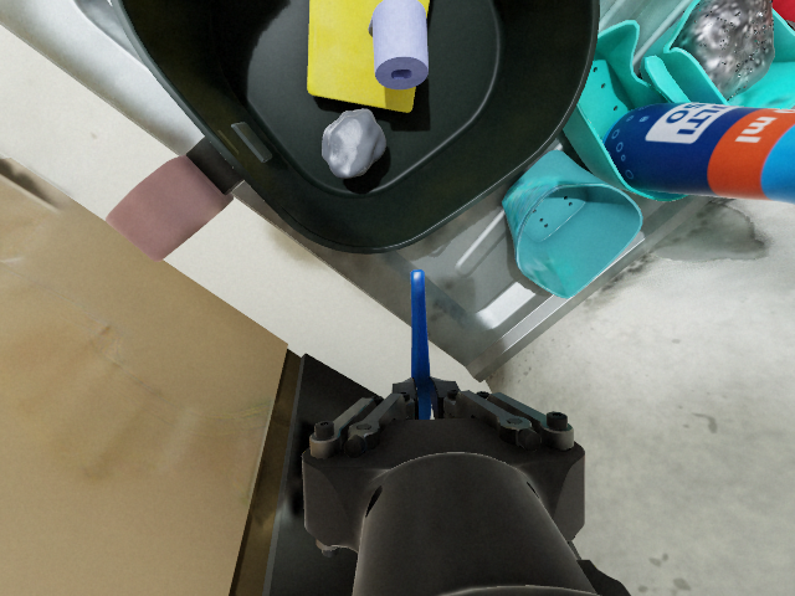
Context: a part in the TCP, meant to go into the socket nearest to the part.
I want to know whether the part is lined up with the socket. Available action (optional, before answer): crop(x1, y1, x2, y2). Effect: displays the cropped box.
crop(190, 20, 590, 420)
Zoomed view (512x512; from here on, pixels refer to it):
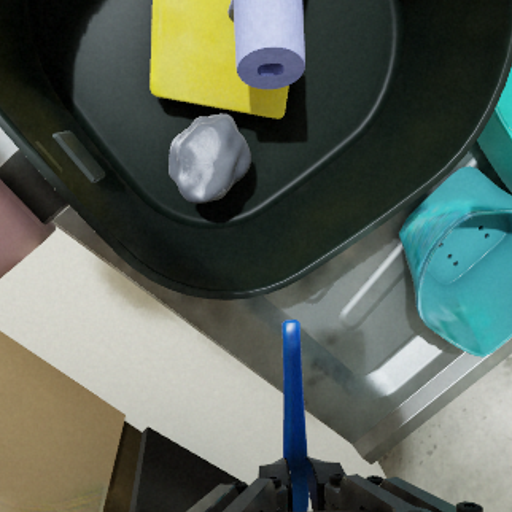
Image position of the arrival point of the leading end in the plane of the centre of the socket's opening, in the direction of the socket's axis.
(279, 64)
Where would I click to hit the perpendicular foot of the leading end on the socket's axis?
(282, 320)
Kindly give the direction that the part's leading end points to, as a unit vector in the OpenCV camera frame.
[-0.05, -0.99, -0.12]
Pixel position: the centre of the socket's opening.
(270, 69)
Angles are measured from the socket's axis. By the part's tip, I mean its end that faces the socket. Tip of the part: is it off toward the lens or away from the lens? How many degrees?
Toward the lens, 5°
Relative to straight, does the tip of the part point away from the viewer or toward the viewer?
toward
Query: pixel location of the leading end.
(290, 319)
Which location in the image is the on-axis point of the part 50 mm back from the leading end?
(294, 417)
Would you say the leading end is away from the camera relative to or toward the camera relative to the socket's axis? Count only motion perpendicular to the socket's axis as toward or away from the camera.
Toward
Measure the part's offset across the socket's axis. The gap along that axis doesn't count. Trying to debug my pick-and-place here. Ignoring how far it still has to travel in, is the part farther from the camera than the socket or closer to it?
Closer
